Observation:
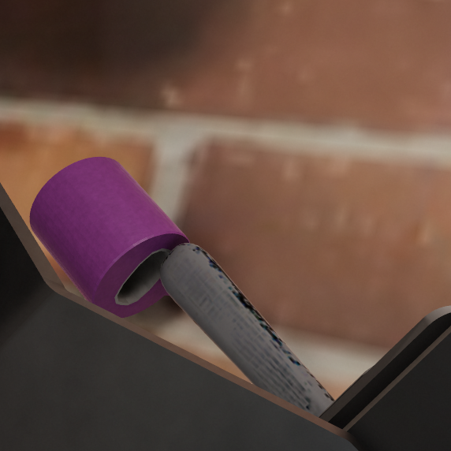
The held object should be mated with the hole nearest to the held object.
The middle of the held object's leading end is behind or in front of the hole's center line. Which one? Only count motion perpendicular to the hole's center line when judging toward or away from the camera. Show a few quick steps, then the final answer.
Leading end at (172, 255), hole at (144, 277)
Gap along the axis ≈ 1.8 mm
Pushed straight in, it lands at (168, 251)
Its miss has a component of 4.8 px toward the viewer
Scale that way ≈ 1.86 px/mm
Offset = 4.8 / 1.86 = 2.6 mm
So: In front
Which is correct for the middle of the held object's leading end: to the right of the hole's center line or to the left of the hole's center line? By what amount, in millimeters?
9.5 mm right
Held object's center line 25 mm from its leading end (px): (229, 319)
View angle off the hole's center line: 60°
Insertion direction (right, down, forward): [-0.63, -0.67, 0.38]
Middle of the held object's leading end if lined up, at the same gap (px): (148, 281)
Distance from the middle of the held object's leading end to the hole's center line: 9.8 mm
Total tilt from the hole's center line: 1°
